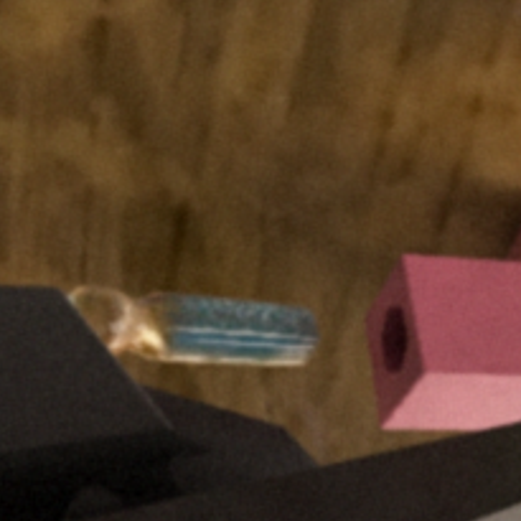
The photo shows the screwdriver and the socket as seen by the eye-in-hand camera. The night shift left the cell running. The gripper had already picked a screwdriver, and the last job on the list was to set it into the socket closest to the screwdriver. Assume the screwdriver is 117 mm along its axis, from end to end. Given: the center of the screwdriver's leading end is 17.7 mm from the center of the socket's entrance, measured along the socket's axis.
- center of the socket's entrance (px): x=394, y=339
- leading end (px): x=306, y=336
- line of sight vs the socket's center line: 69°
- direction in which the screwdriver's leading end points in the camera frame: [0.74, 0.18, 0.64]
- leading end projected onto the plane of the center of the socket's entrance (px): x=384, y=339
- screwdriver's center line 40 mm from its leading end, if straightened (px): x=118, y=328

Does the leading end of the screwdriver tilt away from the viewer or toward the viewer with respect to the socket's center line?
away

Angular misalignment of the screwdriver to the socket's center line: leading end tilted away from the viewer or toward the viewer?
away

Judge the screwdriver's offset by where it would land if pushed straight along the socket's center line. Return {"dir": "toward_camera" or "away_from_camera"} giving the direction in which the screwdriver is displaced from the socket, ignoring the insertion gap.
{"dir": "away_from_camera"}

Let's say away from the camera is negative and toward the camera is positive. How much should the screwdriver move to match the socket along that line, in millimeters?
+6.1 mm
